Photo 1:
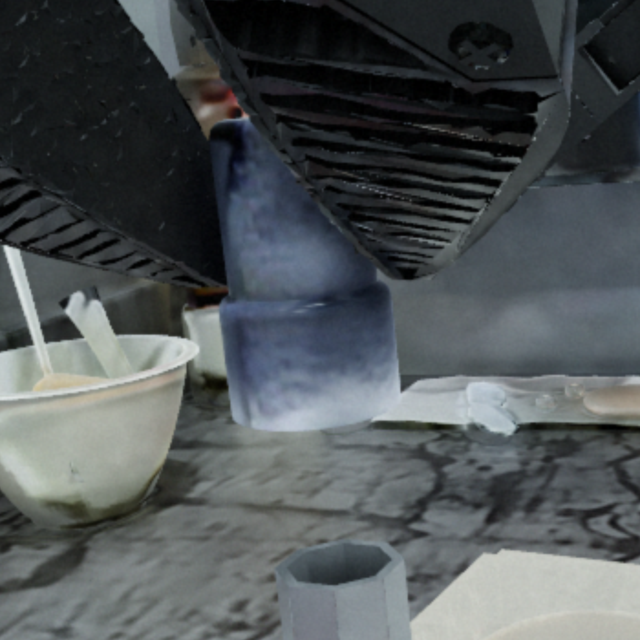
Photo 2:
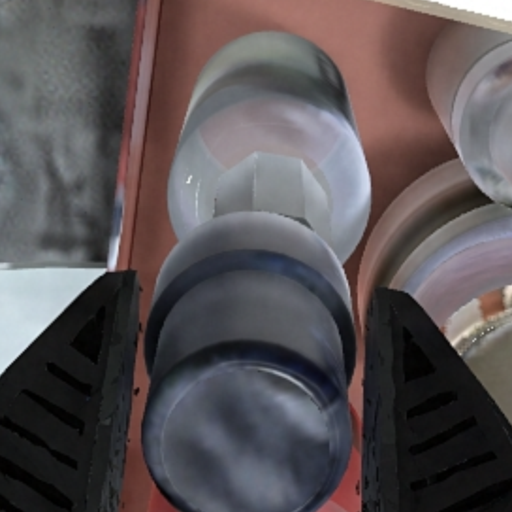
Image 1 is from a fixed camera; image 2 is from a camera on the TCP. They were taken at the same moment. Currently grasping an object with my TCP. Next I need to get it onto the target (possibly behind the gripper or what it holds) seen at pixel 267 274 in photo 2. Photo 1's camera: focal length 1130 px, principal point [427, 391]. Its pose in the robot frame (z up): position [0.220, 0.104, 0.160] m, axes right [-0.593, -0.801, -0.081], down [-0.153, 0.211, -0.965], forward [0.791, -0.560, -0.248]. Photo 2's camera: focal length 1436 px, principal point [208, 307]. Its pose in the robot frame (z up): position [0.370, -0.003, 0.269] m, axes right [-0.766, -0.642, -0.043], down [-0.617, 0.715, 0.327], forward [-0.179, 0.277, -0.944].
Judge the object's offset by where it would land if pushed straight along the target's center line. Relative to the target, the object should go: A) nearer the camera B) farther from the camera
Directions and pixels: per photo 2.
B
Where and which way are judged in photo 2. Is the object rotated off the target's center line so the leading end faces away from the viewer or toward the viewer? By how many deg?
0.6° toward
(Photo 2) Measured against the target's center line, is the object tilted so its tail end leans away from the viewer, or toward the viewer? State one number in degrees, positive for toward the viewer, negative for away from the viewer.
-0.6
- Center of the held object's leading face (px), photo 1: [317, 405]
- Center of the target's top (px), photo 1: [339, 563]
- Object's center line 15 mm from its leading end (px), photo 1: [303, 286]
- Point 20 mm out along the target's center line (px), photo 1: [322, 410]
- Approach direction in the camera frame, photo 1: [0.08, 0.97, 0.25]
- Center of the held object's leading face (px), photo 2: [251, 306]
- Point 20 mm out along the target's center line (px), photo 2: [267, 331]
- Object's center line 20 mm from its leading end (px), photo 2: [248, 378]
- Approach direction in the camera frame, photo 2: [0.04, -0.33, 0.94]
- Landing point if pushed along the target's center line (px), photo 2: [254, 251]
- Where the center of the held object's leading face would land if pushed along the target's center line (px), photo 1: [333, 554]
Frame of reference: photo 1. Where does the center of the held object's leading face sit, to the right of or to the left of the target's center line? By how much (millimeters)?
0.6 mm left
